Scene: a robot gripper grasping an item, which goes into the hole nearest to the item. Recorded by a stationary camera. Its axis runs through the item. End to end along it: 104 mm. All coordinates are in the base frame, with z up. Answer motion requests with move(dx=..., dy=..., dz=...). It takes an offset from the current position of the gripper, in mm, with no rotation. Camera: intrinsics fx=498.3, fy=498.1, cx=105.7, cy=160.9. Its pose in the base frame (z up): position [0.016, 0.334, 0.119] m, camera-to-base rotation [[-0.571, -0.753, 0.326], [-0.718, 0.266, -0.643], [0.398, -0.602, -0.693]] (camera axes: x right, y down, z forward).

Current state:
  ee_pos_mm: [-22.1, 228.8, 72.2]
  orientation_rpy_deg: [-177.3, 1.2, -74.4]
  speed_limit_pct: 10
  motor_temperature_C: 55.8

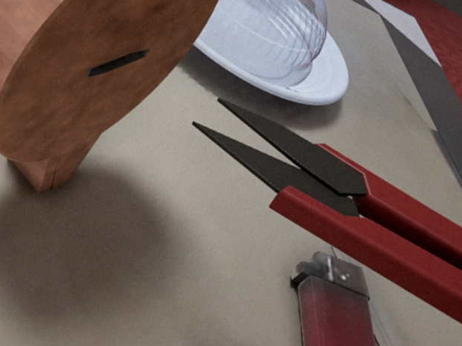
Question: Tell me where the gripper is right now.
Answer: [-22.1, 228.8, 72.2]
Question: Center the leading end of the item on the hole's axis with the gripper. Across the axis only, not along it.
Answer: move(dx=-0.4, dy=3.8, dz=-5.0)
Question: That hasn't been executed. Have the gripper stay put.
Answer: move(dx=0.0, dy=0.0, dz=0.0)
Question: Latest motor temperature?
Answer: 55.8 C
